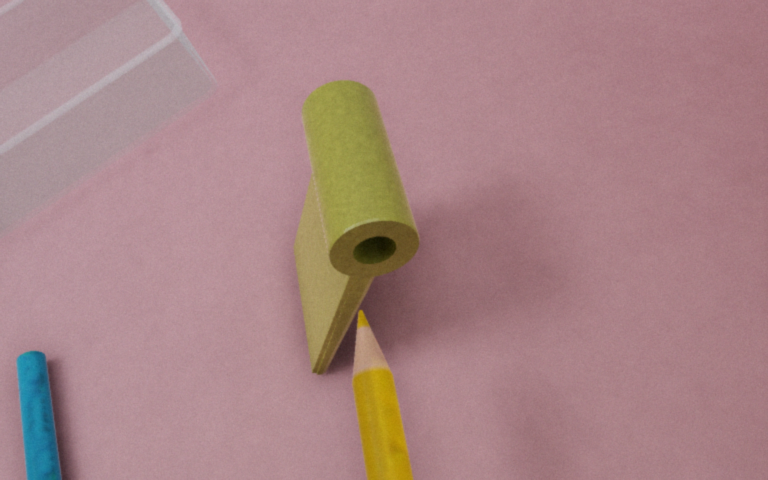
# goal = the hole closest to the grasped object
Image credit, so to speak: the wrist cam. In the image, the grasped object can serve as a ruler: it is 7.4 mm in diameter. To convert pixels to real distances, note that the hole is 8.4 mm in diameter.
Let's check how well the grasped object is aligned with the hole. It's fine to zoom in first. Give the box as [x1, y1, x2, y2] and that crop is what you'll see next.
[160, 160, 480, 480]
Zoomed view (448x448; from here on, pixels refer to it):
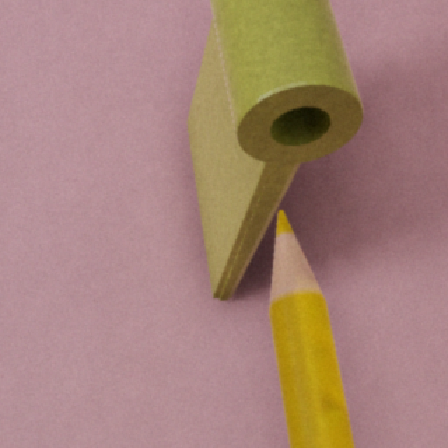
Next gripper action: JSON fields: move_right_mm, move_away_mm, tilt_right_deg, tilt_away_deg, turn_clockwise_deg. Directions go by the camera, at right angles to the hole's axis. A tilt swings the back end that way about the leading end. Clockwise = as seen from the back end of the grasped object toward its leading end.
{"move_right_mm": 5.2, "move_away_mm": -5.9, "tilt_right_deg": 2, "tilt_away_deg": -4, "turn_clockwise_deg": 0}
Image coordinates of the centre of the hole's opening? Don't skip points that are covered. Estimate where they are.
(300, 126)
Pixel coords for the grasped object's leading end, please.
(280, 211)
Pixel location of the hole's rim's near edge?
(296, 108)
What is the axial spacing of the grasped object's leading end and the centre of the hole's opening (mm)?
8.6 mm
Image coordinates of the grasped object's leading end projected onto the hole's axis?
(313, 179)
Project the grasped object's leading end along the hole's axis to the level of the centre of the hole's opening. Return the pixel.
(269, 159)
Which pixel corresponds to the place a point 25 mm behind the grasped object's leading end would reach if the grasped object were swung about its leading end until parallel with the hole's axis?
(319, 392)
